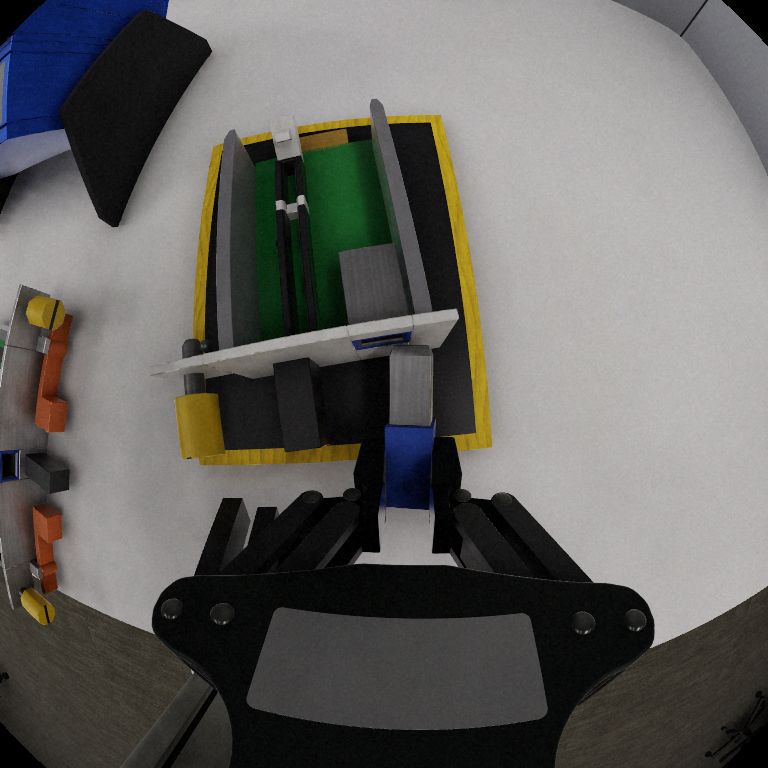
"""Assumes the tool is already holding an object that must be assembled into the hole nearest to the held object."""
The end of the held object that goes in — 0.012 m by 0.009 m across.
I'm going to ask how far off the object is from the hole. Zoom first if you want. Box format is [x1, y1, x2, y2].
[330, 290, 530, 490]
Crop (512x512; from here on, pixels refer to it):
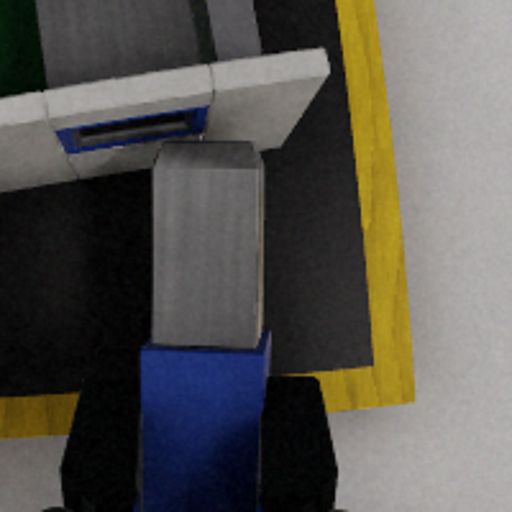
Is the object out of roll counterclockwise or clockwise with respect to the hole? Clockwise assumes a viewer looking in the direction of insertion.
Counterclockwise
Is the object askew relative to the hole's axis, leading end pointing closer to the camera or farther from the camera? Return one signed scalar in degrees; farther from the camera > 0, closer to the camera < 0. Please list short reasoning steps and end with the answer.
If it were straight, the object would be seen about 79° from end-on
It's seen about 91° from end-on
Its rear end leans 91 - 79 = 12° farther from the camera, so its leading end points closer to the camera
Final answer: -12
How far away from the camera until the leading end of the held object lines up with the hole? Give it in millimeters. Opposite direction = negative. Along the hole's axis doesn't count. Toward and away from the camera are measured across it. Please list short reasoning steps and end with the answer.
Leading end at x=209, y=140, hole at x=133, y=131
Gap along the axis ≈ 2.5 mm
Pushed straight in, it lands at x=206, y=119
Its miss has a component of 0.1 px closer to the camera
Scale that way ≈ 1.91 px/mm
Offset = 0.1 / 1.91 = 0.1 mm
Final answer: 0.1
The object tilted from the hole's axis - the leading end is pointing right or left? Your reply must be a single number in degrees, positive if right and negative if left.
10
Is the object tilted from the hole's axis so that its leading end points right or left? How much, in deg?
10° right
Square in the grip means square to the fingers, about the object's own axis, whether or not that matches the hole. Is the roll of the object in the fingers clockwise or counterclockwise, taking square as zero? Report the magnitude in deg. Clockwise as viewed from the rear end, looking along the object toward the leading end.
7° counterclockwise
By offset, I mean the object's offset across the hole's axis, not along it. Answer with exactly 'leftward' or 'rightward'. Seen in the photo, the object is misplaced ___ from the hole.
rightward
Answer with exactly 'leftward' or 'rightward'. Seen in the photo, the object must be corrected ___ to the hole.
leftward
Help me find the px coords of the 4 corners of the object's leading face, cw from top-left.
x=156, y=141, x=167, y=139, x=260, y=140, x=255, y=141
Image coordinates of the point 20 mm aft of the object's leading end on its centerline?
x=208, y=313
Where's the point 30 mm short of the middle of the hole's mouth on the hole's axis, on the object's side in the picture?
x=176, y=393
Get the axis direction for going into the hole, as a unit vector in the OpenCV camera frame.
[-0.16, -0.98, 0.10]
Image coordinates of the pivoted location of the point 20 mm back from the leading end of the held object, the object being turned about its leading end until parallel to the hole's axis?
x=239, y=315
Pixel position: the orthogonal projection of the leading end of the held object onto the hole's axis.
x=137, y=153
